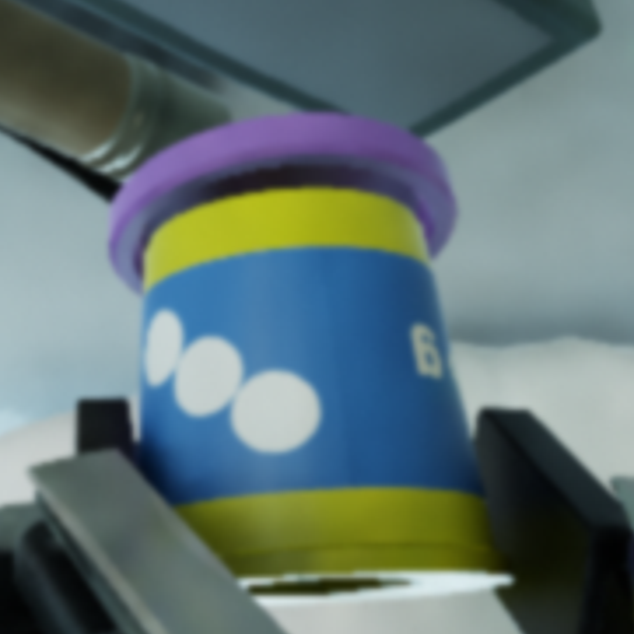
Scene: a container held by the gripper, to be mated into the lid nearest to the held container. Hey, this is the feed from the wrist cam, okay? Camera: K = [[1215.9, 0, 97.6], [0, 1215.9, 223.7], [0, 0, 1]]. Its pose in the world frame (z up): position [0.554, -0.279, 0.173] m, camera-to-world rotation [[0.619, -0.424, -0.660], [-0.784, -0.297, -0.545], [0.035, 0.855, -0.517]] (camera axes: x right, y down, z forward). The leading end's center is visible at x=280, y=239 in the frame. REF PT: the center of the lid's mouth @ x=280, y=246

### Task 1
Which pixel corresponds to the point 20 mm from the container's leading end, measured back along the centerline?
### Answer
x=293, y=379
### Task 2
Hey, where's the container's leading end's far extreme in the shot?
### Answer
x=286, y=281
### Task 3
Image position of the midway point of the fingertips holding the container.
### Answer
x=293, y=461
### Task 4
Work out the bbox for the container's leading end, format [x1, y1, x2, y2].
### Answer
[144, 185, 421, 282]
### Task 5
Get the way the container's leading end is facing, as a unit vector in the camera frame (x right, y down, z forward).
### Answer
[-0.03, -0.93, 0.36]
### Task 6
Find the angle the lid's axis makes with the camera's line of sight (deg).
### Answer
61
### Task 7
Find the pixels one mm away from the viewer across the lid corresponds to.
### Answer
3.3
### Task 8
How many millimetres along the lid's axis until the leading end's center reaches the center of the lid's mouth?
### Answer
5 mm
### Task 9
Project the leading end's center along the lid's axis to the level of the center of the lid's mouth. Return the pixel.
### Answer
x=276, y=209
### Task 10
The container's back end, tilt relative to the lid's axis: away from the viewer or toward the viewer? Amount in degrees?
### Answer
10° away
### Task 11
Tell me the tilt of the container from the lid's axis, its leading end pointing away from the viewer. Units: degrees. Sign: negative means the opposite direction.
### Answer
-10
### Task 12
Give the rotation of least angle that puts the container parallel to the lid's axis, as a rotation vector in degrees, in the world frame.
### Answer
[-6, 8, 0]
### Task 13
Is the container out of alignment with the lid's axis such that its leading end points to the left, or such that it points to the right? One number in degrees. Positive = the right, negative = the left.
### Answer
+2
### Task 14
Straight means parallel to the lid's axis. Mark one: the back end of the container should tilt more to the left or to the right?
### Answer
right
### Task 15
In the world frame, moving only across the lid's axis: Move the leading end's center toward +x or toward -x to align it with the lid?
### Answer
-x
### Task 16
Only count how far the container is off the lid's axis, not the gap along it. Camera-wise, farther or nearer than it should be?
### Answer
Nearer
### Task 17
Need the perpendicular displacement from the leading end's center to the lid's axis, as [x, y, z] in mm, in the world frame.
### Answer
[-7.1, -8.1, 0.0]
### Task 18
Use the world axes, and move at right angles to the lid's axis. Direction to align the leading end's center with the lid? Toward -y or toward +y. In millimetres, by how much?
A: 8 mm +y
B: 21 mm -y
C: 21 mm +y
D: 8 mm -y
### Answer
D
